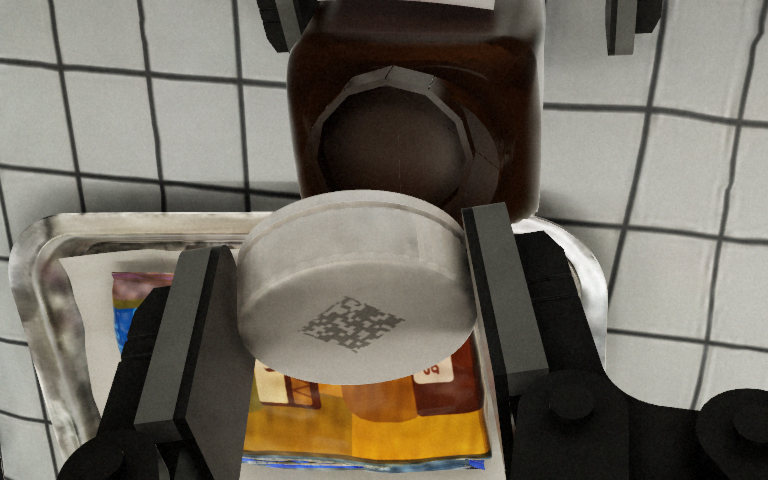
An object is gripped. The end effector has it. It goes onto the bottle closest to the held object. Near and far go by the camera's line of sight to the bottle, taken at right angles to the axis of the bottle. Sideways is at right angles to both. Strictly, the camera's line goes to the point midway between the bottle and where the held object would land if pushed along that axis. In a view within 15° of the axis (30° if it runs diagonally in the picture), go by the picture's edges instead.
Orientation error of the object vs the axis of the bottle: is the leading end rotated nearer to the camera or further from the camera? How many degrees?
nearer, 20°

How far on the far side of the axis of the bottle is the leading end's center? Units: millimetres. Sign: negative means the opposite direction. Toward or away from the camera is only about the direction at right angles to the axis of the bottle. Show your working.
Leading end at [354, 264], bottle at [390, 158]
Gap along the axis ≈ 35.0 mm
Pushed straight on, it lands at [390, 183]
Its miss has a component of 23.0 px further from the camera
Scale that way ≈ 4.54 px/mm
Offset = 23.0 / 4.54 = 5.1 mm
So: 5.1

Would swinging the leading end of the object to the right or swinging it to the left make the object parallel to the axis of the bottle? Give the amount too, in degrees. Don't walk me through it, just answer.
right, 22°
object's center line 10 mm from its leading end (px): [358, 315]
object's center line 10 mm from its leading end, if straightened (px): [341, 294]
